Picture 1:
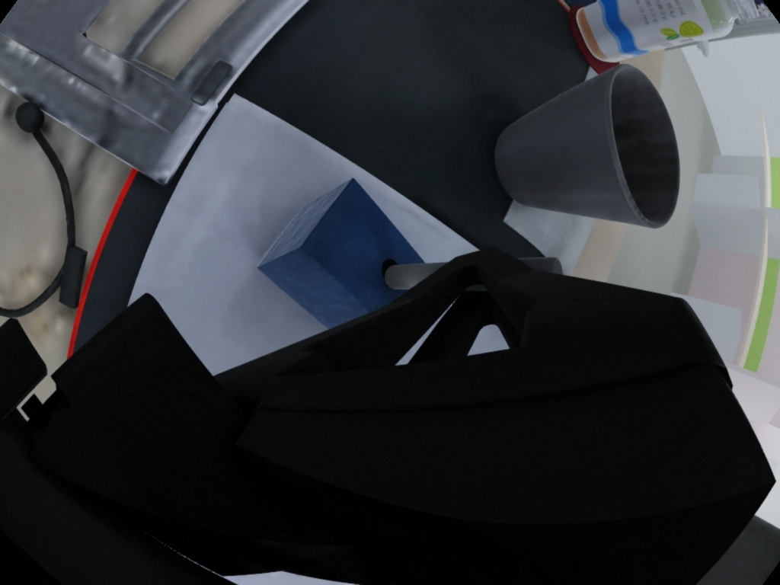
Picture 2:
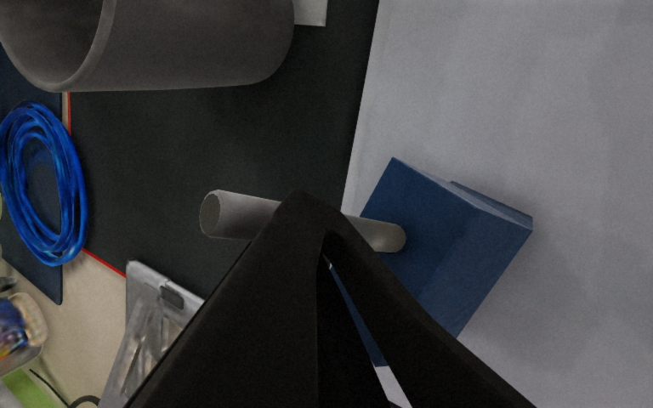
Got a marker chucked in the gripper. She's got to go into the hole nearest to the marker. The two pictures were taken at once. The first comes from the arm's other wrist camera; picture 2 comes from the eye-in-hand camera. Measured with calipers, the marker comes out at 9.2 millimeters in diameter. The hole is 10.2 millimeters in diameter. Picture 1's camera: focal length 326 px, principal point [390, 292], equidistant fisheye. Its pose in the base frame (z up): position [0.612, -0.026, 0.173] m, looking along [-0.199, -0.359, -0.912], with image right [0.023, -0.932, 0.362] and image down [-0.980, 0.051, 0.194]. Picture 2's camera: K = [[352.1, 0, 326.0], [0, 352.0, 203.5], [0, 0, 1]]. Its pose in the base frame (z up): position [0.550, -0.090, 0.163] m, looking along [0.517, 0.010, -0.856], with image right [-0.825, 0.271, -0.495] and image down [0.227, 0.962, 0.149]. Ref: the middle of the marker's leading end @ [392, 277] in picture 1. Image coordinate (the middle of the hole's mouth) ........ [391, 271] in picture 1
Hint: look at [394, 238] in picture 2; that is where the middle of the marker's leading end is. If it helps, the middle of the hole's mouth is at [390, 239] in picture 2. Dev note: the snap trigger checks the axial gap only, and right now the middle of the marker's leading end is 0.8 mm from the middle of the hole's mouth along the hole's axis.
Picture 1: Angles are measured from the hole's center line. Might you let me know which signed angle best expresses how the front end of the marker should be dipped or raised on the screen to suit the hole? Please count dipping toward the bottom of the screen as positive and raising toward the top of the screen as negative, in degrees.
+7°
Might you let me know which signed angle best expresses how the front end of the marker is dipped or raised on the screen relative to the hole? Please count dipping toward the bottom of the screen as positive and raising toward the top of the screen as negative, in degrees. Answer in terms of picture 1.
-7°
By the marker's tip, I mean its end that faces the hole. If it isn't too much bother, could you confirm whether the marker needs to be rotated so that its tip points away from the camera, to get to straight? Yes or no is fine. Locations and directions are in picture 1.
No
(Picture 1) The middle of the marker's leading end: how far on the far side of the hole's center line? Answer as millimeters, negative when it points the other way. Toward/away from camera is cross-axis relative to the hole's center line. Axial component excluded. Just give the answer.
-0.6
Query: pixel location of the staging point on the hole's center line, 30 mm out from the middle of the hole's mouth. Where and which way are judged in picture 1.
[455, 256]
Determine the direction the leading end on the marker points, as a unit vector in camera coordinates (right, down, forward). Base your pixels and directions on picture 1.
[-0.65, -0.02, 0.76]
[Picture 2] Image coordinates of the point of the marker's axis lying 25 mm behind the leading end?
[345, 231]
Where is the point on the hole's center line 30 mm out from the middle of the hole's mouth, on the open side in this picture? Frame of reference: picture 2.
[319, 222]
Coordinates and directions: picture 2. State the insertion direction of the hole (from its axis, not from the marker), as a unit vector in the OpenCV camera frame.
[0.77, 0.21, 0.61]
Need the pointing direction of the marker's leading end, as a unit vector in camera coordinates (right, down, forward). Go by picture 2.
[0.67, 0.14, 0.73]
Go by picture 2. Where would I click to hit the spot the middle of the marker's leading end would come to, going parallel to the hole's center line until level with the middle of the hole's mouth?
[396, 238]
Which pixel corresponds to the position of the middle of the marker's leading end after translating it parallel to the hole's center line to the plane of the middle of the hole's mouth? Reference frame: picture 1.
[391, 277]
